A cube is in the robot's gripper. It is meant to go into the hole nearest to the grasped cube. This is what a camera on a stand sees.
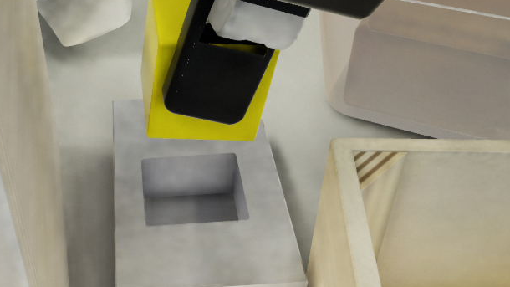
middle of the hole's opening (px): (192, 187)
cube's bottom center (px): (195, 106)
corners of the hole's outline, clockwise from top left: (140, 158), (235, 152), (250, 219), (145, 226)
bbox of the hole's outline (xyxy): [140, 152, 250, 226]
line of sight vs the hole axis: 47°
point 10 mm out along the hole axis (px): (192, 163)
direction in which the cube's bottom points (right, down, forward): [-0.09, 0.68, 0.73]

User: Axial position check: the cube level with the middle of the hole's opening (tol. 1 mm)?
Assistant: no
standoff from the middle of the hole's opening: 29.8 mm
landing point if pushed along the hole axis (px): (194, 183)

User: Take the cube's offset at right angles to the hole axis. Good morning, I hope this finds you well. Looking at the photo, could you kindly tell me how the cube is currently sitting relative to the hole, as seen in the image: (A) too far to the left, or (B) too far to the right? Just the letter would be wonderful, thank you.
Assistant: B

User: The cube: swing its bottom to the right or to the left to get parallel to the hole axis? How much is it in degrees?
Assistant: 8° right

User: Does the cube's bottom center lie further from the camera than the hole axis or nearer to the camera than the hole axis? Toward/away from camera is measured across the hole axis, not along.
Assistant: further

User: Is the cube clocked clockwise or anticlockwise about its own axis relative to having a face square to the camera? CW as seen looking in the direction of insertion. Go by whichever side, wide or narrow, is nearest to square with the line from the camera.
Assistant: anticlockwise

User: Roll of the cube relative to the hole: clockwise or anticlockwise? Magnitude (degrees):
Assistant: 1° anticlockwise

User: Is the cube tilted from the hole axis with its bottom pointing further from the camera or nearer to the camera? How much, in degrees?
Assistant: 2° further

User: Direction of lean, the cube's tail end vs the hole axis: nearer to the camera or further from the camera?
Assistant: nearer
